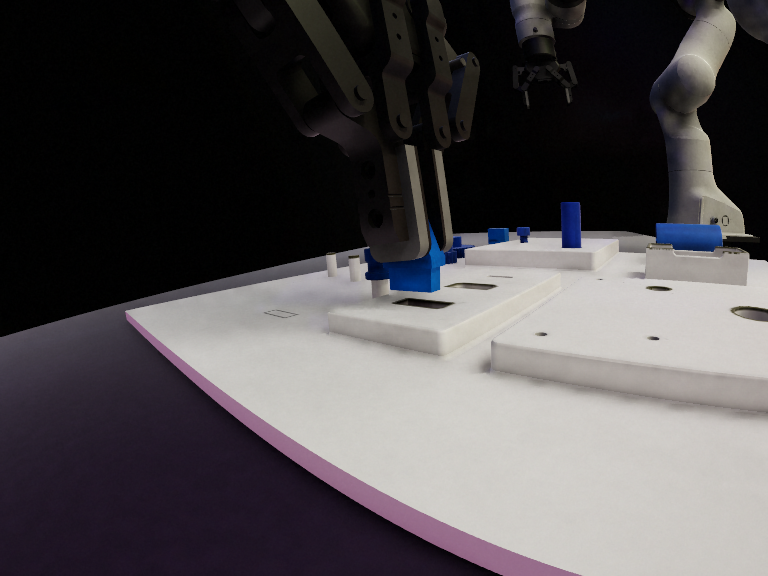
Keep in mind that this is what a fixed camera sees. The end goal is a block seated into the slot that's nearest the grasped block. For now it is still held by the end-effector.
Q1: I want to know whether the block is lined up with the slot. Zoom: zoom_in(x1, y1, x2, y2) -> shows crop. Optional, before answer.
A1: zoom_in(380, 250, 490, 360)
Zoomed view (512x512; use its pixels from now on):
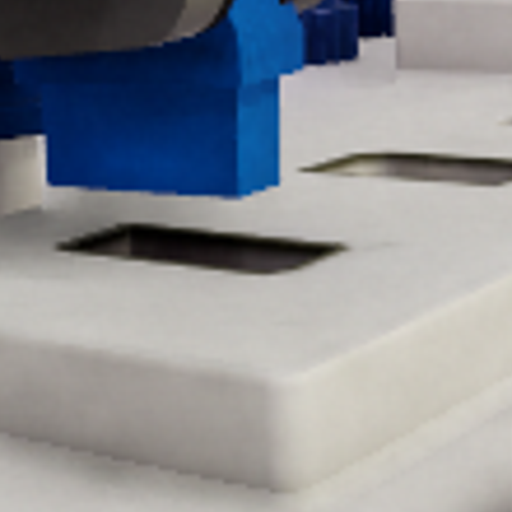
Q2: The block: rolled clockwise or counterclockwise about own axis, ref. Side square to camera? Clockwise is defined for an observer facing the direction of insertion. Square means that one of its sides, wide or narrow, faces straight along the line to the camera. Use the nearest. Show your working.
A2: Across its lower end, its midline runs from x=68, y=179 to x=262, y=192
Square to the camera, that would run from x=48, y=190 to x=276, y=180
So it's rolled about 32° clockwise
So: Clockwise
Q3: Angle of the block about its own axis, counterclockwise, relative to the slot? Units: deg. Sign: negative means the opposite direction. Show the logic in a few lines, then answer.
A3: Across its lower end, its midline runs from x=68, y=179 to x=262, y=192
Matched to the slot, that would run from x=75, y=177 to x=256, y=194
So it's rolled about 6° counterclockwise
So: 6
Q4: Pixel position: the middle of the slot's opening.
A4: x=197, y=247
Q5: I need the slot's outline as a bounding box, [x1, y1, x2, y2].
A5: [63, 225, 336, 271]
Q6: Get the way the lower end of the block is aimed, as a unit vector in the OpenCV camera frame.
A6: [0.06, 0.98, 0.18]
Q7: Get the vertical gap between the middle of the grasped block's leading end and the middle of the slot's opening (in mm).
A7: 4.8 mm
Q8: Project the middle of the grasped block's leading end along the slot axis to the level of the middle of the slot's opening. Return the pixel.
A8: x=165, y=245
